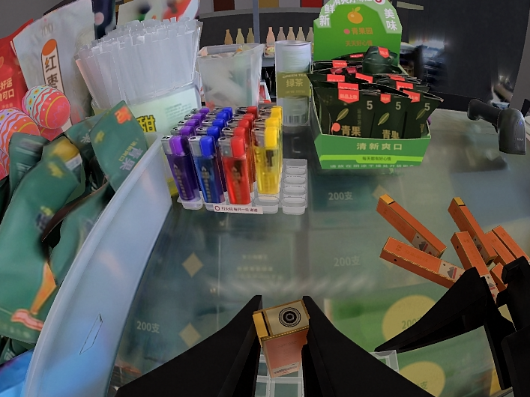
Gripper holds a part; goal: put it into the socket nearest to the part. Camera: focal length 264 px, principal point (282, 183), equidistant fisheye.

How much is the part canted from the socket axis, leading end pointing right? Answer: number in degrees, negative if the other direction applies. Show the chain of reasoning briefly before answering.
Leading end at (282, 366)
50 mm back along its center line: (282, 344)
If it were straight, that would be at (280, 342)
The difference has a component of 2.1 px right
At about 2.36 px/mm, that's 2.1 / 2.36 = 0.9 mm
Its upper end leans asin(0.9 / 50) = 1° that way, so its leading end points left
Answer: -1
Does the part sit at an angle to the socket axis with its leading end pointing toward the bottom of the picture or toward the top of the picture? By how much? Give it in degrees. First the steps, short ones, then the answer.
Leading end at (282, 366)
50 mm back along its center line: (282, 344)
If it were straight, that would be at (280, 342)
The difference has a component of 2.4 px toward the bottom of the picture
At about 2.11 px/mm, that's 2.4 / 2.11 = 1.1 mm
Its upper end leans asin(1.1 / 50) = 1° that way, so its leading end points toward the top of the picture
Answer: Up, 1 degree
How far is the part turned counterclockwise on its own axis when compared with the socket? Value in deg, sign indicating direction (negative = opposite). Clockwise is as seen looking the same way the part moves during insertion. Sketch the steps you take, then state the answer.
Across its leading end, its midline runs from (268, 370) to (296, 362)
Matched to the socket, that would run from (267, 365) to (297, 366)
So it's rolled about 19° counterclockwise
Answer: 19
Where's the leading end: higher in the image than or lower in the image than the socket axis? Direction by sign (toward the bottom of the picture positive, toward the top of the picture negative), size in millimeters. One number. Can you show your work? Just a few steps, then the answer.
Leading end at (282, 366), socket at (286, 366)
Gap along the axis ≈ 0.8 mm
Pushed straight in, it lands at (282, 366)
Its miss has a component of 0.4 px toward the top of the picture
Scale that way ≈ 1.53 px/mm
Offset = 0.4 / 1.53 = 0.3 mm
Answer: -0.3
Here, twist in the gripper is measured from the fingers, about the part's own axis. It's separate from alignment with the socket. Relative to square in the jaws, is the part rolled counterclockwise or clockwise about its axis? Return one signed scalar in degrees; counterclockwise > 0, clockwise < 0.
19
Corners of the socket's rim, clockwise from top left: (271, 356), (302, 357), (302, 376), (270, 376)
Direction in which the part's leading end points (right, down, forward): [0.00, 0.78, 0.63]
